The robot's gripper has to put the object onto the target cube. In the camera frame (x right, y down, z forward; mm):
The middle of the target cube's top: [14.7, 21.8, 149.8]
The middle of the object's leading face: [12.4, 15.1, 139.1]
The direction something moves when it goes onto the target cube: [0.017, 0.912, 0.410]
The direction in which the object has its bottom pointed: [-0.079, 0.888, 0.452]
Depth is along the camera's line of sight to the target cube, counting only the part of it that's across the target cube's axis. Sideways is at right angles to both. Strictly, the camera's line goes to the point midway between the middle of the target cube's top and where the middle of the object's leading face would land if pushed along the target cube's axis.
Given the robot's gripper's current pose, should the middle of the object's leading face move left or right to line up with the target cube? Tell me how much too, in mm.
right, 1.4 mm

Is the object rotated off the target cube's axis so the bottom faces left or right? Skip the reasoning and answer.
left

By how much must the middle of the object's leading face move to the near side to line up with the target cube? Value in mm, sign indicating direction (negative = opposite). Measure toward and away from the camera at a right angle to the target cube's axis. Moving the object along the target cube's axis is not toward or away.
-7.1

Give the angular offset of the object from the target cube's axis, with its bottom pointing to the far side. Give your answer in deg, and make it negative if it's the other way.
2
